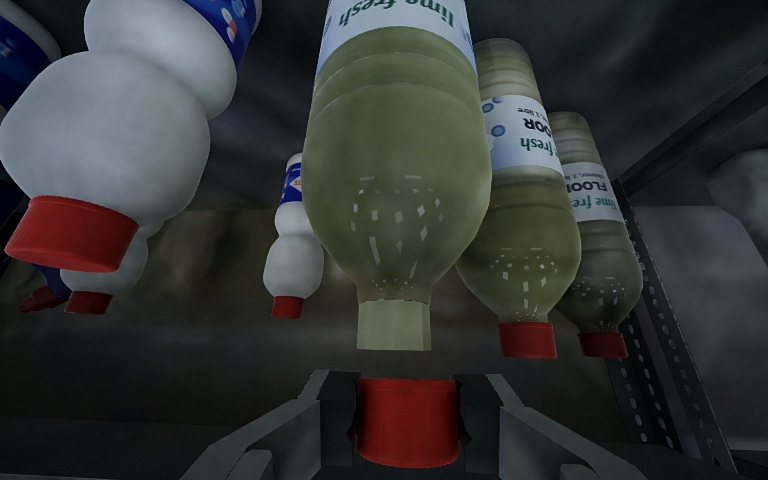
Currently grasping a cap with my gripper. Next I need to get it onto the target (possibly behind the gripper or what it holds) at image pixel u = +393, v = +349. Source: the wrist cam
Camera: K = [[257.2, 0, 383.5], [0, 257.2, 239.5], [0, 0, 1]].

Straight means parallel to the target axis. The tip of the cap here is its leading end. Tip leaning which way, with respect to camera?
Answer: Away from the camera.

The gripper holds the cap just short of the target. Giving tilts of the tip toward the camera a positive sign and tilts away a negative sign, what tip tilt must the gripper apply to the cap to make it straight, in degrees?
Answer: +6°

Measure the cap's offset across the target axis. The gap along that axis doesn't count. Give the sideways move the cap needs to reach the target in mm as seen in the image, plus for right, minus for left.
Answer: -4.2 mm
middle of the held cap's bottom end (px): (406, 379)
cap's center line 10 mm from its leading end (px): (406, 416)
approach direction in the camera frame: [0.02, -0.92, 0.39]
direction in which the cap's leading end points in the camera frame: [0.02, -0.88, 0.47]
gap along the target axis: 8.6 mm
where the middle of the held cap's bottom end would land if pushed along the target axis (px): (405, 350)
